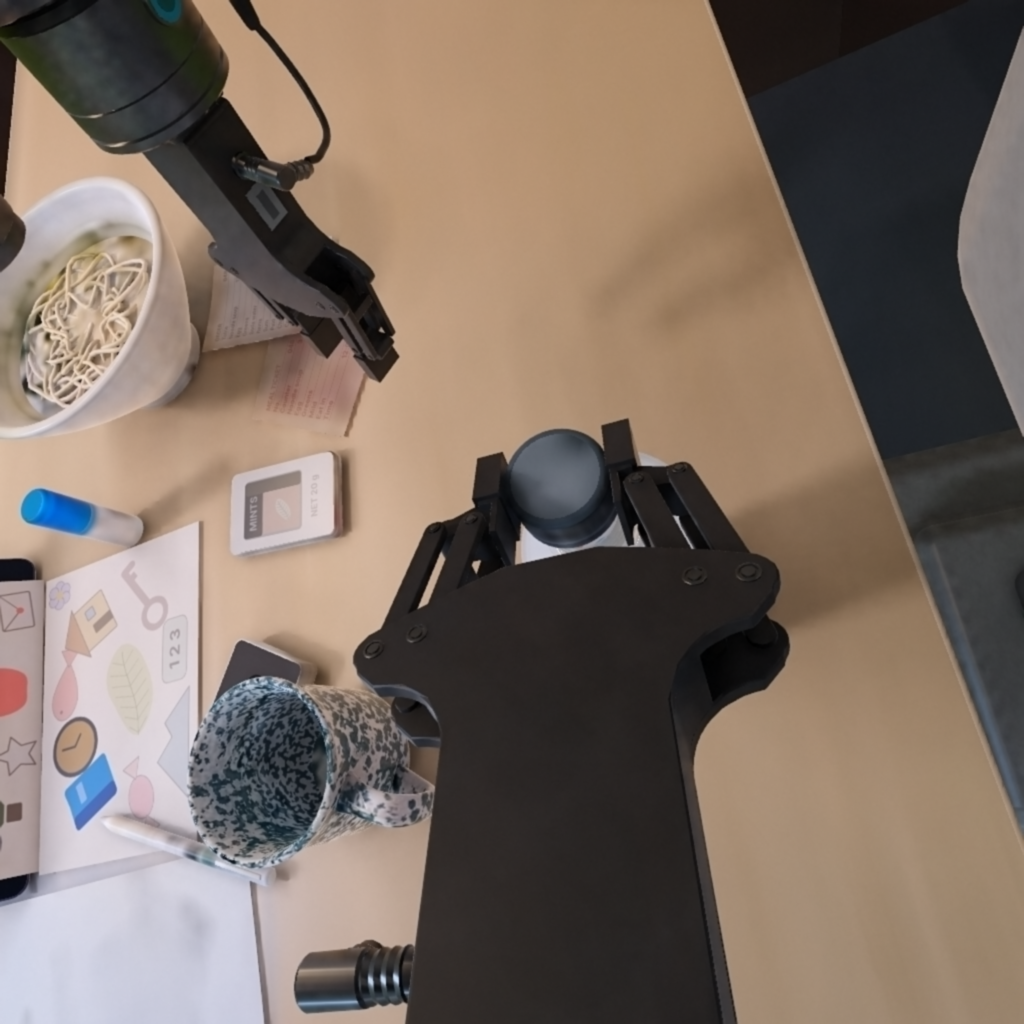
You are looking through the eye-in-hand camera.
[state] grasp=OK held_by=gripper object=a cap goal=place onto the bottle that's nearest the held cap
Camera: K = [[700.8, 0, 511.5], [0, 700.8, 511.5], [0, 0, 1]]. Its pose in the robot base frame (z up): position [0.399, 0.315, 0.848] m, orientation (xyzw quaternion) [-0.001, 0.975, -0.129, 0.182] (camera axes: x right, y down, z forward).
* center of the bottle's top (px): [580, 511]
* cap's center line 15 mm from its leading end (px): [556, 479]
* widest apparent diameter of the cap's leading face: 104 px
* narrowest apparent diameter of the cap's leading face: 93 px
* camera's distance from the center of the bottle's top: 21.3 cm
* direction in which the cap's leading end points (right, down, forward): [0.31, 0.35, 0.88]
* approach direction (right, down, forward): [0.36, 0.25, 0.90]
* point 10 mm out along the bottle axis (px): [570, 503]
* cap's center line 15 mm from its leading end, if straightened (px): [554, 484]
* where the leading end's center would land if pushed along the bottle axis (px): [576, 505]
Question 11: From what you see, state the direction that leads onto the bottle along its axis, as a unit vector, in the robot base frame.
[0.00, 0.00, -1.00]
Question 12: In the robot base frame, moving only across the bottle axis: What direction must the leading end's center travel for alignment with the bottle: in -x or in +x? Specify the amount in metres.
-x, 0.0013 m
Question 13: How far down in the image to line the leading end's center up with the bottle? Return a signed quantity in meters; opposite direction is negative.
0.0021
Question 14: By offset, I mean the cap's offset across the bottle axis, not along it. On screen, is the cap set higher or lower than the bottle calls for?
higher
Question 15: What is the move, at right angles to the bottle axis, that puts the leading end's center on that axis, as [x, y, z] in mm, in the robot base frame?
[-1.3, 2.0, 0.0]
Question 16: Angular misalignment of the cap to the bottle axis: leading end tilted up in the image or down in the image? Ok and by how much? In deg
down, 5.9 degrees
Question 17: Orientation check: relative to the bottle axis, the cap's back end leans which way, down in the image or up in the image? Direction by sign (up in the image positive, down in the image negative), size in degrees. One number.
5.9
